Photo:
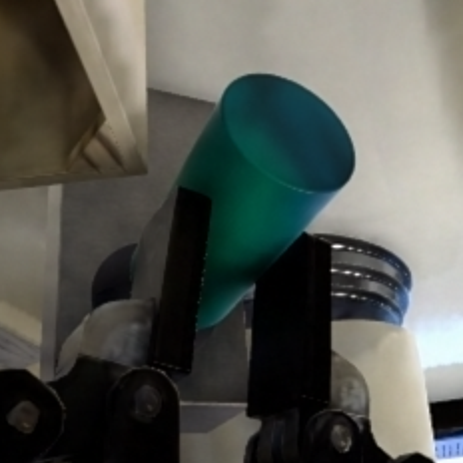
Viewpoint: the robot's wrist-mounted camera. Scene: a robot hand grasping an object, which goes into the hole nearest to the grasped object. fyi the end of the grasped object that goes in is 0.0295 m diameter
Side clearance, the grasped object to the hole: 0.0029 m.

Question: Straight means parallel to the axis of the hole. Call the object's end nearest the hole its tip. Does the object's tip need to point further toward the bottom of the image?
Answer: No
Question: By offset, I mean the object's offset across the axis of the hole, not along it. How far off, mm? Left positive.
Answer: -5 mm
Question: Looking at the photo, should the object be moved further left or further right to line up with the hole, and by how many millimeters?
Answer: Further left, 5 mm
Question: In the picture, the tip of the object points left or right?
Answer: left
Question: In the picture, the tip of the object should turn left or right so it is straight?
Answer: right
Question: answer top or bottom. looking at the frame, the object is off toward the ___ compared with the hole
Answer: top
